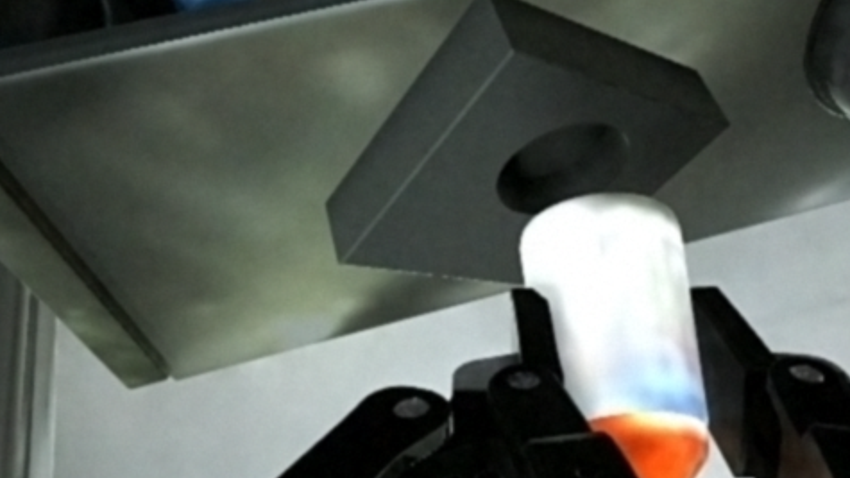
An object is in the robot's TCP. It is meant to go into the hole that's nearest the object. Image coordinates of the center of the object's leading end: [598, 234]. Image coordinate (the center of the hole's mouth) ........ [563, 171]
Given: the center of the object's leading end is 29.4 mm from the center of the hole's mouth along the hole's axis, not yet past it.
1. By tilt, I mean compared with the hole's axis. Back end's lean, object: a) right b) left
b
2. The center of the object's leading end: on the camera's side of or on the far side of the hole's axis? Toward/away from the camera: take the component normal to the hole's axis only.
Camera's side
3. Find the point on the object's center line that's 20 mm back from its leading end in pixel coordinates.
[610, 316]
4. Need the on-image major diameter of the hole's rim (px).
141
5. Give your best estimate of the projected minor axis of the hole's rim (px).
78
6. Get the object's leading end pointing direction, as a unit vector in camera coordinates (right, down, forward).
[-0.04, -0.84, 0.55]
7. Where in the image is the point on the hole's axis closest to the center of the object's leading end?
[604, 265]
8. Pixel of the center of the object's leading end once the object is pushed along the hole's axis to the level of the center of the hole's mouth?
[554, 137]
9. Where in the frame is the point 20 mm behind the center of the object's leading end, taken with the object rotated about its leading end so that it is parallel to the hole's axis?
[632, 311]
